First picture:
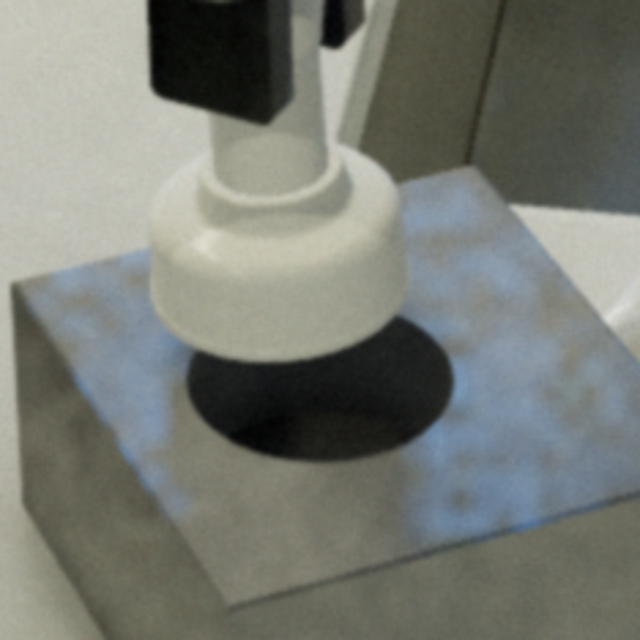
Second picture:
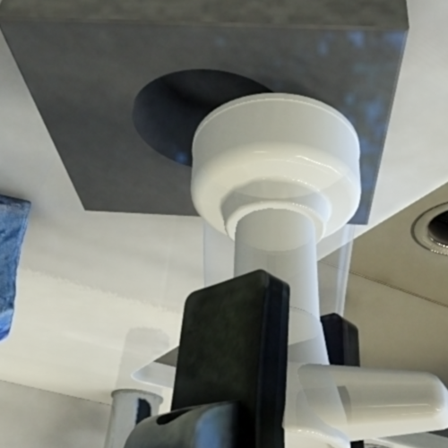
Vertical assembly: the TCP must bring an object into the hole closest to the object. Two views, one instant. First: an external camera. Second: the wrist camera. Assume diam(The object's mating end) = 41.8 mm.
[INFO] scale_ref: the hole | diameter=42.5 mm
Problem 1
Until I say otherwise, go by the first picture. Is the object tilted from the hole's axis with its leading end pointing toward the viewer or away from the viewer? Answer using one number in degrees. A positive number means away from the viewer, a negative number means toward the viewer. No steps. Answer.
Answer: -1

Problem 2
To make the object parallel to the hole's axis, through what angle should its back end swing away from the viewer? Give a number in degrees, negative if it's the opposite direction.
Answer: -1

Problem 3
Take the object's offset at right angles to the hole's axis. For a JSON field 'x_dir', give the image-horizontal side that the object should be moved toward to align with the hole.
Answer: right

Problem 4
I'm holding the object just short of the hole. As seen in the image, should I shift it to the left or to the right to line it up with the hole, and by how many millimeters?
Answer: To the right, 6 mm

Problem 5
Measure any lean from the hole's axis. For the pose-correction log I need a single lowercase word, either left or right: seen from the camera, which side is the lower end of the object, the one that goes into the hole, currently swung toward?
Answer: right

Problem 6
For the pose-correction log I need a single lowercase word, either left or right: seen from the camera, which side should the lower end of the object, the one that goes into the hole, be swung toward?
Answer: left

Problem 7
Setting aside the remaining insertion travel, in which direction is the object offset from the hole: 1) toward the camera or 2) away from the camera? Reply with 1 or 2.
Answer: 2
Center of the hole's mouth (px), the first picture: (320, 379)
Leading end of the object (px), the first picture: (281, 286)
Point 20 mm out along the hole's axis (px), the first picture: (320, 278)
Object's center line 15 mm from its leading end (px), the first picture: (274, 209)
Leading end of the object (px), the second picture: (275, 150)
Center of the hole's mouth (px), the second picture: (212, 125)
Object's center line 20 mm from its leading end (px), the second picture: (274, 217)
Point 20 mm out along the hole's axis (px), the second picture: (202, 189)
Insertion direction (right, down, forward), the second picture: [0.08, -0.78, 0.63]
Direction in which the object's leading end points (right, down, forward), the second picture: [0.03, -0.74, 0.67]
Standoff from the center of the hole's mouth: 0.7 cm
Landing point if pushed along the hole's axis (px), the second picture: (277, 128)
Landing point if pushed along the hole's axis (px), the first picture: (281, 320)

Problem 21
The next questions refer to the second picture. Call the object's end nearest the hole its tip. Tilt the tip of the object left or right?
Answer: Right

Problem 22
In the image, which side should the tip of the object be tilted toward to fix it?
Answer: Right
